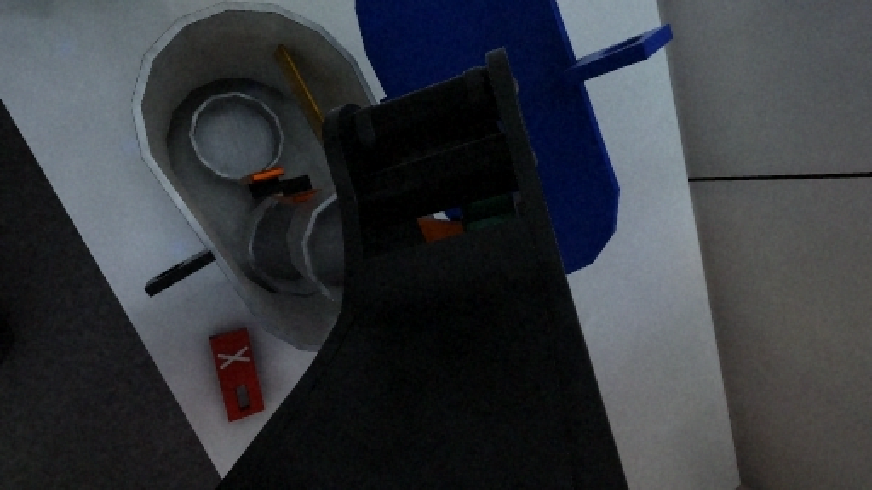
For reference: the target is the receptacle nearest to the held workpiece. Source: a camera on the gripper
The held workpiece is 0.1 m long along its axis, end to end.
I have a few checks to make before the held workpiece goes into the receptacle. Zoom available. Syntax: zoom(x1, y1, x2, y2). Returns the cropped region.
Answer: zoom(230, 150, 460, 380)
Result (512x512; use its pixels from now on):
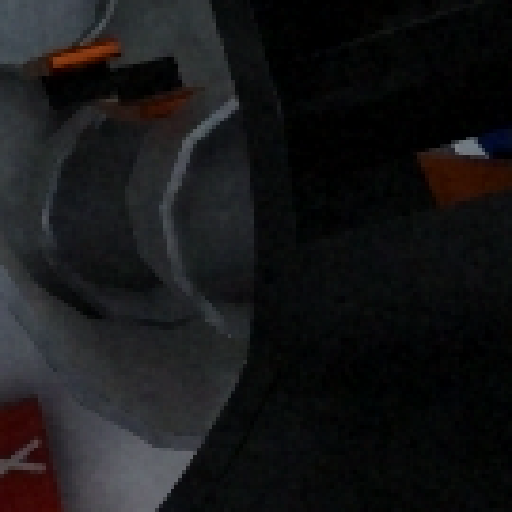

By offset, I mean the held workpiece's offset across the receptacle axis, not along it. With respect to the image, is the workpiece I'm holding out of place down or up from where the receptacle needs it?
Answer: up

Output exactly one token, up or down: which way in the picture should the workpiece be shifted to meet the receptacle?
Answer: down

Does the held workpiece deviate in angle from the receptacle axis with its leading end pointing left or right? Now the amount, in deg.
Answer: 0°
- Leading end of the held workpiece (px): (245, 199)
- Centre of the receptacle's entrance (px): (166, 214)
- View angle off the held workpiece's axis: 15°
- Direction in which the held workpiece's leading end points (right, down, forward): [-0.45, -0.09, 0.89]

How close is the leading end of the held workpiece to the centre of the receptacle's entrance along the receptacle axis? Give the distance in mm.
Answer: Can't tell exactly from nearly end-on: about 49 to 76 mm. A look from the side would help.
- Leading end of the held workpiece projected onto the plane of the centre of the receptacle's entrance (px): (186, 179)
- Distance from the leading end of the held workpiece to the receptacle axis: 10.1 mm
